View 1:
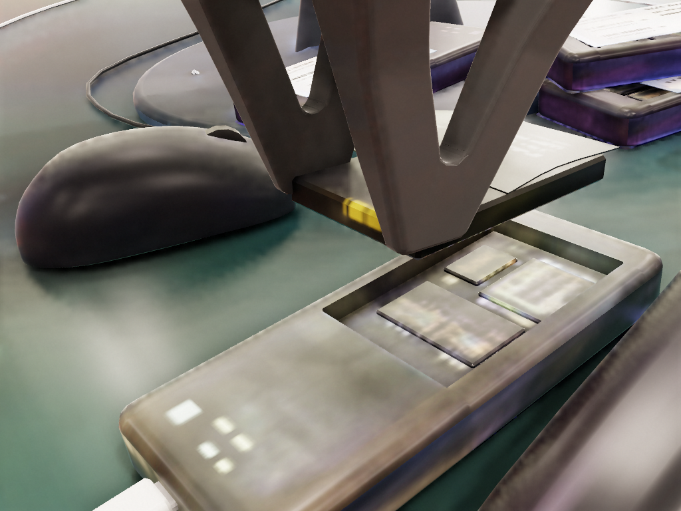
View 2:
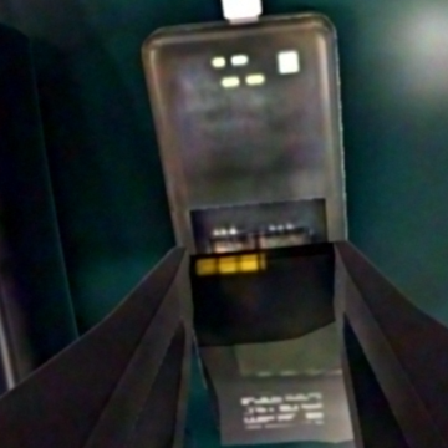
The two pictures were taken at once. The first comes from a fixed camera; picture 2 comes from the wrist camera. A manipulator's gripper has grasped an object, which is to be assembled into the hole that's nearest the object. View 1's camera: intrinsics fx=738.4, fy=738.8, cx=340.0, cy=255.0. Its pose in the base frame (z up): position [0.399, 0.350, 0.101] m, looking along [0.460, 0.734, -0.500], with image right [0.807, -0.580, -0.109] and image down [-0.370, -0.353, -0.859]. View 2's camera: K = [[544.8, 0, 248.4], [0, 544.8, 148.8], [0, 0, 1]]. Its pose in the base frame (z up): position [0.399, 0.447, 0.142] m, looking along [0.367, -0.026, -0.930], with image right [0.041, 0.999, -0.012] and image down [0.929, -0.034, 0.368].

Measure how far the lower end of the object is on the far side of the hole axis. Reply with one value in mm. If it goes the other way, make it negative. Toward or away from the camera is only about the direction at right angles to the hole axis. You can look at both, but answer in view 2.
-4.9

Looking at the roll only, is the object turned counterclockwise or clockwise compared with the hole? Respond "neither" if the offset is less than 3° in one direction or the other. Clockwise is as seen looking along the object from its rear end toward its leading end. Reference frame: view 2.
neither

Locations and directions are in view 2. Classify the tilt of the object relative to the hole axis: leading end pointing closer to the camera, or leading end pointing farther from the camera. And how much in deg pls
6° closer

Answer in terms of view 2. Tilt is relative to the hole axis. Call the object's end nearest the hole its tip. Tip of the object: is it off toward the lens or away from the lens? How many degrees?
Toward the lens, 6°
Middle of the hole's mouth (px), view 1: [474, 286]
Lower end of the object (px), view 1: [451, 191]
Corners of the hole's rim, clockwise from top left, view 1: [318, 310], [493, 213], [626, 262], [447, 388]
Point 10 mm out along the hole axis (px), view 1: [473, 245]
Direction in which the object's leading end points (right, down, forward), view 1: [0.02, 0.89, 0.45]
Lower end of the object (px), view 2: [271, 335]
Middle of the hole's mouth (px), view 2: [267, 291]
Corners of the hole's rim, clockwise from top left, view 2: [187, 209], [326, 196], [337, 363], [215, 372]
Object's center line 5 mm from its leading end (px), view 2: [272, 351]
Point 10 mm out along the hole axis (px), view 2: [267, 314]
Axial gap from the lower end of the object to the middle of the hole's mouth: 23.9 mm
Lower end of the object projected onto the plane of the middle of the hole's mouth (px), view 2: [269, 276]
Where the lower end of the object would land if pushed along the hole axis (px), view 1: [454, 293]
